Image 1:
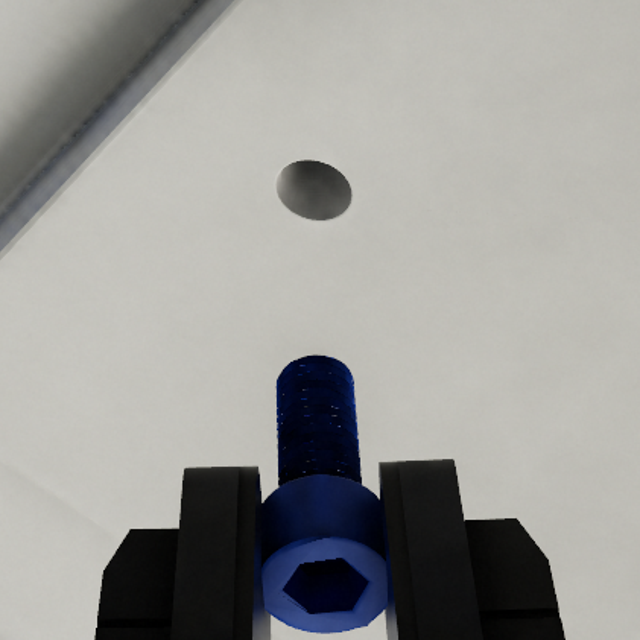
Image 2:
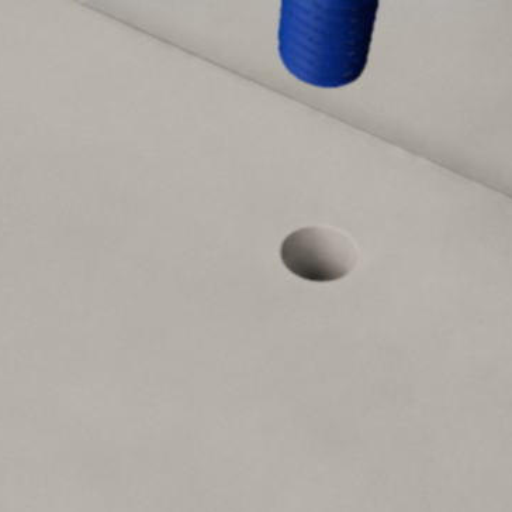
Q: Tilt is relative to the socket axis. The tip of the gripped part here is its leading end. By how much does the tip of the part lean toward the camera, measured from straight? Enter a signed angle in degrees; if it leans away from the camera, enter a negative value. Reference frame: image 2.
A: -12°
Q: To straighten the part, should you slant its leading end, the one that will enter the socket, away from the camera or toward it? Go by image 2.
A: toward
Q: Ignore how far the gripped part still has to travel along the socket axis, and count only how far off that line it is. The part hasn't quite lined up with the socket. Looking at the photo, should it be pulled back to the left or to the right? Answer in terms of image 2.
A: It should be pulled back to the left.
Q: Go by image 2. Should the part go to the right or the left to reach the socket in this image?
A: The left
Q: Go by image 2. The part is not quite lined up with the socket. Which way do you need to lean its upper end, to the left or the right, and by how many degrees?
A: To the left, 7°
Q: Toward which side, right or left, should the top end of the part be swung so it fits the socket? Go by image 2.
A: left
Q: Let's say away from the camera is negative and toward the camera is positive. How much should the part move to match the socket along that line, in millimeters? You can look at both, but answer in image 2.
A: -5.9 mm
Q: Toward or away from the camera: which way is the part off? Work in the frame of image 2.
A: Toward the camera
